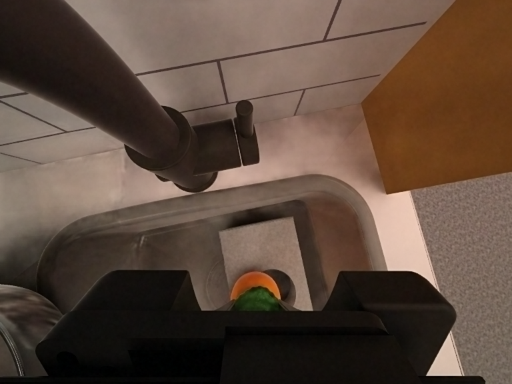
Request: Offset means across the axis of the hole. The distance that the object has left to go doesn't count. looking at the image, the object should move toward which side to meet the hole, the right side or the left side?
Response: the right side

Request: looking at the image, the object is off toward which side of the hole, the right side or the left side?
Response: the left side

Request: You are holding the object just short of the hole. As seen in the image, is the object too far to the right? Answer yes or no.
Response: No

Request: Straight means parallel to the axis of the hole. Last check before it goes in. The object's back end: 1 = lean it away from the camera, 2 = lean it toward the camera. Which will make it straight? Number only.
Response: 1

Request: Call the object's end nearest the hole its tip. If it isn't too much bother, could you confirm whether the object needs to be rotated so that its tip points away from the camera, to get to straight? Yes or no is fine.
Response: No

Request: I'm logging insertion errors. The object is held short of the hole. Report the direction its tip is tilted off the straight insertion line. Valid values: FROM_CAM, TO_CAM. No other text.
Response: FROM_CAM
